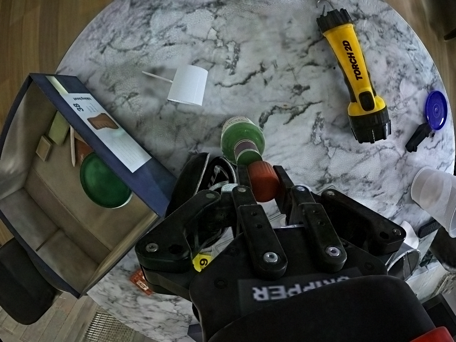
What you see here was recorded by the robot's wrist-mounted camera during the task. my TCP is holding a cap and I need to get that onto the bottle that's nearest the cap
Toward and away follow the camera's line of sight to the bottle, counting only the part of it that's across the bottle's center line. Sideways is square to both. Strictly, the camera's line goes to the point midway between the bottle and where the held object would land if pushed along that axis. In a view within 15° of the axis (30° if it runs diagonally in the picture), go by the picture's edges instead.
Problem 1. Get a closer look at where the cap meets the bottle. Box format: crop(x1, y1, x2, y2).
crop(210, 130, 310, 230)
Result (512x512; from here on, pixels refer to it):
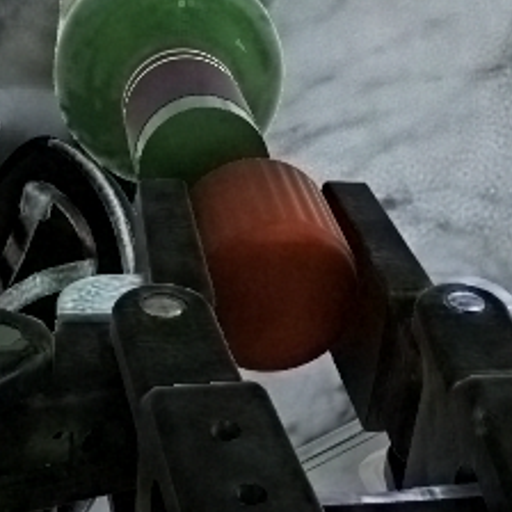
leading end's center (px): (251, 230)
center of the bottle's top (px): (204, 172)
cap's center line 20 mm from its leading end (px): (275, 296)
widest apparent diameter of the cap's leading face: 158 px
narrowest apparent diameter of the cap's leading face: 138 px
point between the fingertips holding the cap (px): (246, 241)
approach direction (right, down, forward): [0.00, -0.32, 0.95]
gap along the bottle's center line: 0.0057 m
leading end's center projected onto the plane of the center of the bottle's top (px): (246, 217)
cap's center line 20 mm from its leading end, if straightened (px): (272, 280)

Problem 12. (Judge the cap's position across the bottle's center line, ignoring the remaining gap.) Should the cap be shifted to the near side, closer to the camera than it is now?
Yes

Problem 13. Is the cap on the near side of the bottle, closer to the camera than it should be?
No

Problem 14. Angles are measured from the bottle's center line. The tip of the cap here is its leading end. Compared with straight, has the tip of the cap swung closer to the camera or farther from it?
closer
